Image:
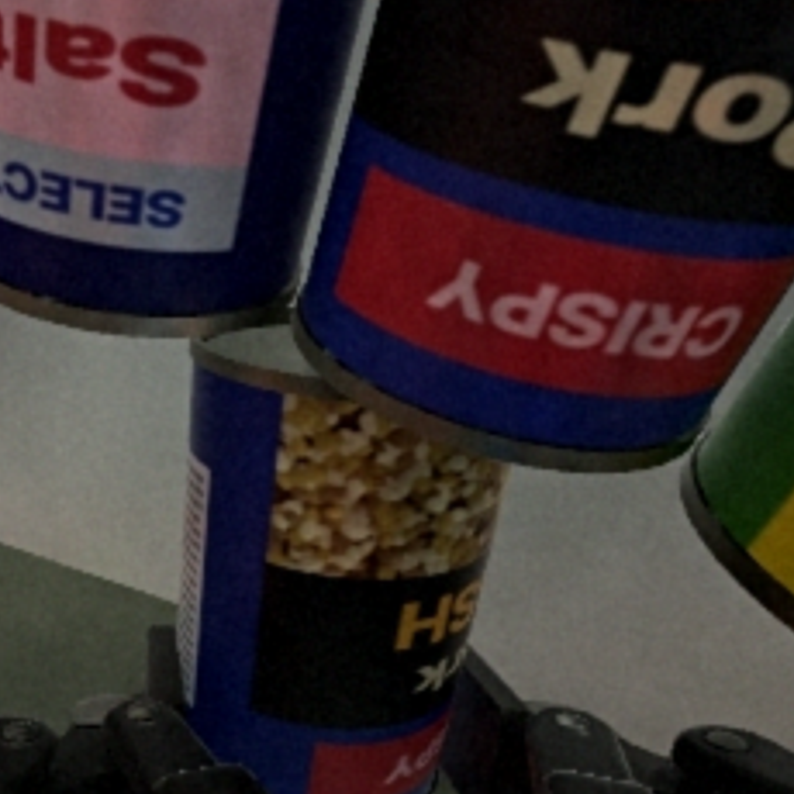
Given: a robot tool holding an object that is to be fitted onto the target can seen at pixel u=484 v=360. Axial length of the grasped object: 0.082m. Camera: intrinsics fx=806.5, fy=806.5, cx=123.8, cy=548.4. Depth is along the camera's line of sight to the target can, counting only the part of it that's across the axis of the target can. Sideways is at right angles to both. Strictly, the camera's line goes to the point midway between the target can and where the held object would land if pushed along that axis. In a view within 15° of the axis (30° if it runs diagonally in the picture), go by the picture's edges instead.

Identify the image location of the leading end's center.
(359, 338)
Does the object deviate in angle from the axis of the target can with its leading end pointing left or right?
left
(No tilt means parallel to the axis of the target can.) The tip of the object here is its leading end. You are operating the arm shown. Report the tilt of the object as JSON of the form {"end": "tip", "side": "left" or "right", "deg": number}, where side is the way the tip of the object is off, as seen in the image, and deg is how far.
{"end": "tip", "side": "left", "deg": 9.2}
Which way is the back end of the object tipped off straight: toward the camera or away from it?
The back end is tipped toward the camera.
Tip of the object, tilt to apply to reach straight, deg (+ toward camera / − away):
10.7°
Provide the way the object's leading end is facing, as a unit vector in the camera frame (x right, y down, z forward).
[0.02, -0.89, -0.45]
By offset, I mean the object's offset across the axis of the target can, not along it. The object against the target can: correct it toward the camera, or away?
toward the camera
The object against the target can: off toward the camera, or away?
away
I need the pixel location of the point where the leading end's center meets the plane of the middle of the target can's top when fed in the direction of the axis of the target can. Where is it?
(371, 298)
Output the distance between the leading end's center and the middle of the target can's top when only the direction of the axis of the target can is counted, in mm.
6.5 mm
